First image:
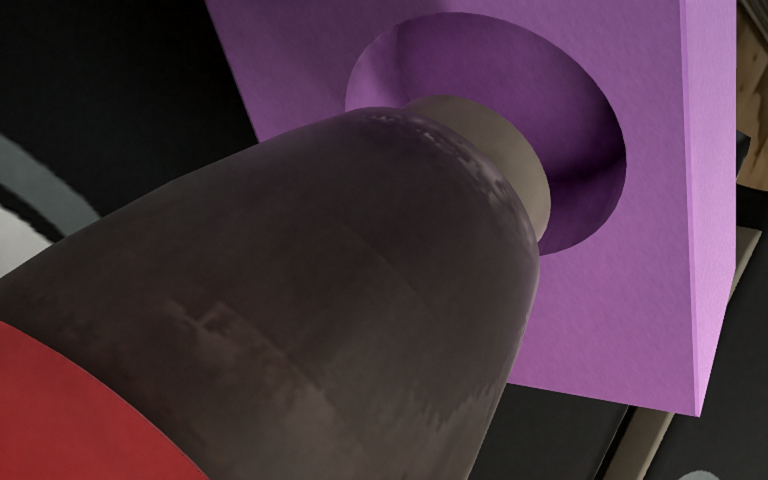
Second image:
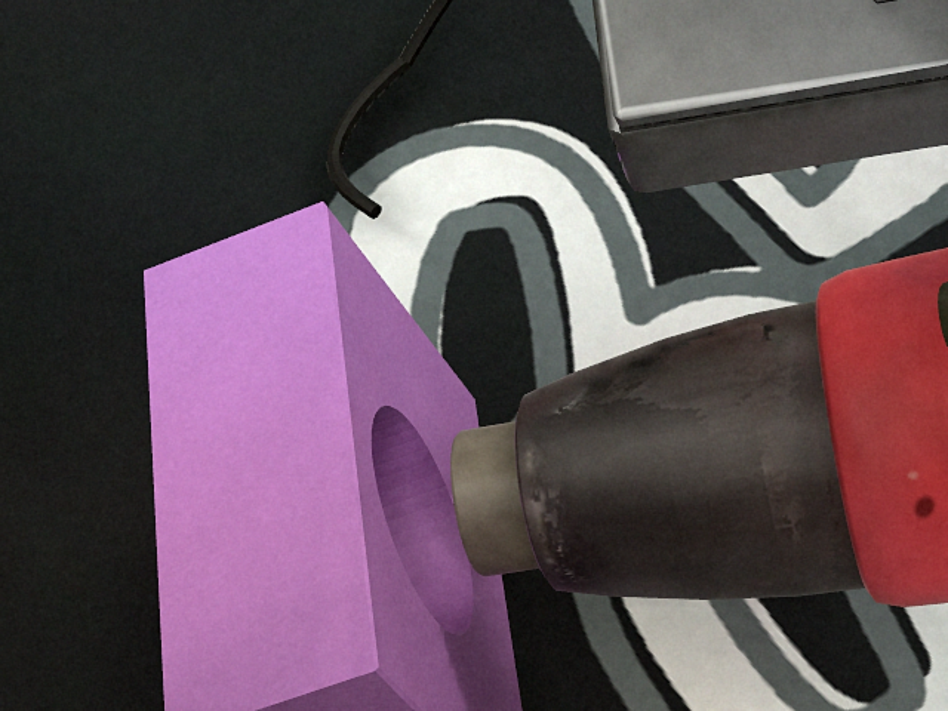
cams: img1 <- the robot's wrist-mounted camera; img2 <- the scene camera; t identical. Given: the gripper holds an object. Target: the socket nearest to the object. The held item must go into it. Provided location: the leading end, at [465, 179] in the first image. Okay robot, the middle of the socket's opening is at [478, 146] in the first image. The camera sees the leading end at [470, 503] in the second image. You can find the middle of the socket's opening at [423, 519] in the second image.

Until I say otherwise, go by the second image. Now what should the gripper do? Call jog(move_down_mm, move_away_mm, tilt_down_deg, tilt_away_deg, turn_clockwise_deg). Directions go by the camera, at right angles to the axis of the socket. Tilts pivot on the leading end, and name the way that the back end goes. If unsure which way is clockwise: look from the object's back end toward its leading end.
jog(-0.1, 3.0, -10, -2, 0)
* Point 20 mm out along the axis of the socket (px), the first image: [436, 216]
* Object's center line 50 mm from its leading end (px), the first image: [282, 365]
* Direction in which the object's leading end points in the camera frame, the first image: [0.54, -0.54, 0.65]
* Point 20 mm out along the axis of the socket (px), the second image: [507, 490]
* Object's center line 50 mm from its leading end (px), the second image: [697, 466]
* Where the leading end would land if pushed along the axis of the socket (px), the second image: [420, 521]
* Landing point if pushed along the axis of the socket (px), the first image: [488, 138]
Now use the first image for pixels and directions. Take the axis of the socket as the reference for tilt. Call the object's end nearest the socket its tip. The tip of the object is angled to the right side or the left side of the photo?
It is angled to the right side.
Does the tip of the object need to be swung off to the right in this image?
No.
